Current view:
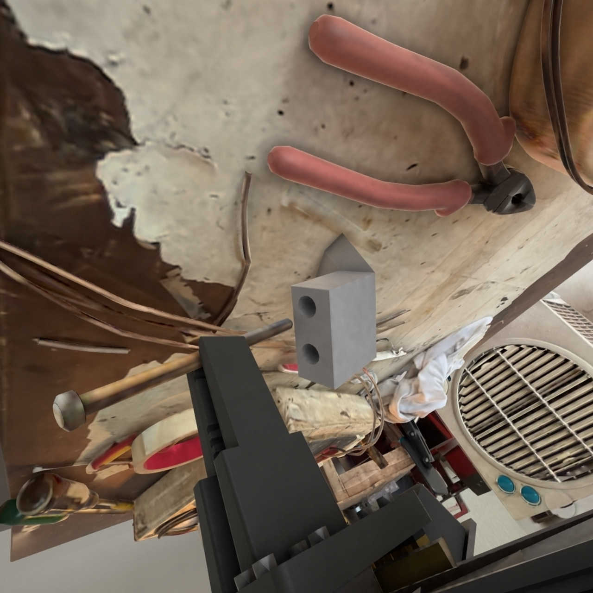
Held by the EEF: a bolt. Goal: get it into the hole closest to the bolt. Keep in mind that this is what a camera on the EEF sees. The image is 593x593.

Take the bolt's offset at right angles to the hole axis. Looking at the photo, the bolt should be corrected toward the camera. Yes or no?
Yes
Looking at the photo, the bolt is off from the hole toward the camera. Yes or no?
No
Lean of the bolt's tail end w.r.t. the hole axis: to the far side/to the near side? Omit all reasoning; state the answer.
near side
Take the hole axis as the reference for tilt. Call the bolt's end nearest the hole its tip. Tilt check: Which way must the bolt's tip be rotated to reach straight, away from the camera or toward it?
The tip must be rotated 6° toward the camera.
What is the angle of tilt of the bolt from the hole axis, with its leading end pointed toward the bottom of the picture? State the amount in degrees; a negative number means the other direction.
1
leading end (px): (289, 323)
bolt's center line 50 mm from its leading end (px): (198, 359)
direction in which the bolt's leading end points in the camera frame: [0.59, -0.17, 0.79]
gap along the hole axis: 7.6 mm
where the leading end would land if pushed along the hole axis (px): (299, 318)
